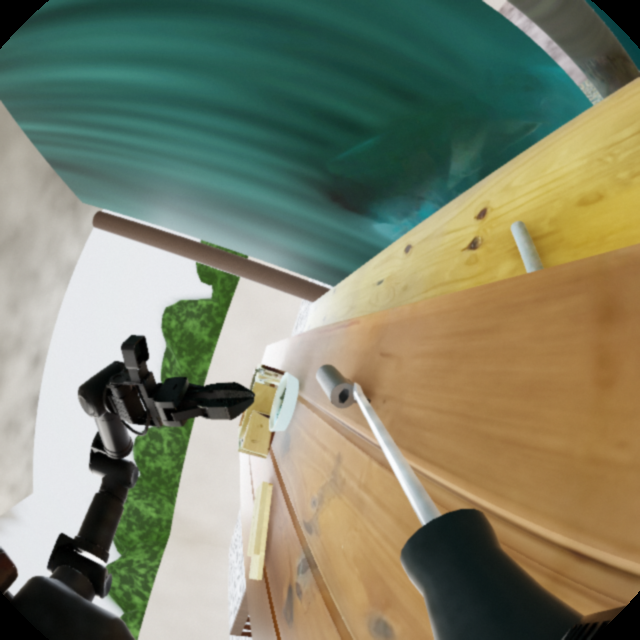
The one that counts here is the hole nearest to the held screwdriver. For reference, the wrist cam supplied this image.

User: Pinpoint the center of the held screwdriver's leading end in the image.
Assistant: (354, 387)

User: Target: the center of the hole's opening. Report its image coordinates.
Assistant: (343, 396)

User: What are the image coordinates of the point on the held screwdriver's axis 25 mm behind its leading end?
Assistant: (360, 398)

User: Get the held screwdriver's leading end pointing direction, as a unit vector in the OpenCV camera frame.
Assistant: [-0.04, -0.04, 1.00]

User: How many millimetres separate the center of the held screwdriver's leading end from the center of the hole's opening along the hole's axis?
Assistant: 0.3 mm

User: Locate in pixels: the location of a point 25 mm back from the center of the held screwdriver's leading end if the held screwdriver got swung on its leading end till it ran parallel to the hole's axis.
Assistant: (366, 399)

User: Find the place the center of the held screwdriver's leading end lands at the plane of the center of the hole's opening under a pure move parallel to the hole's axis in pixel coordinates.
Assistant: (354, 387)

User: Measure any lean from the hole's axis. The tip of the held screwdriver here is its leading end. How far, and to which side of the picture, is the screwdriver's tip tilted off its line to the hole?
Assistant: 9° to the right

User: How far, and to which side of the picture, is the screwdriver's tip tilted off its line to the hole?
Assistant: 9° to the right

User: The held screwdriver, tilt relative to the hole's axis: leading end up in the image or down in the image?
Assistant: Down

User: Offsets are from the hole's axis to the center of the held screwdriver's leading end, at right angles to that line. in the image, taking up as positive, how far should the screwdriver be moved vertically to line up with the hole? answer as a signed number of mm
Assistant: -6.1 mm

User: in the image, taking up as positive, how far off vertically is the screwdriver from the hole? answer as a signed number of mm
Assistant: +6.1 mm
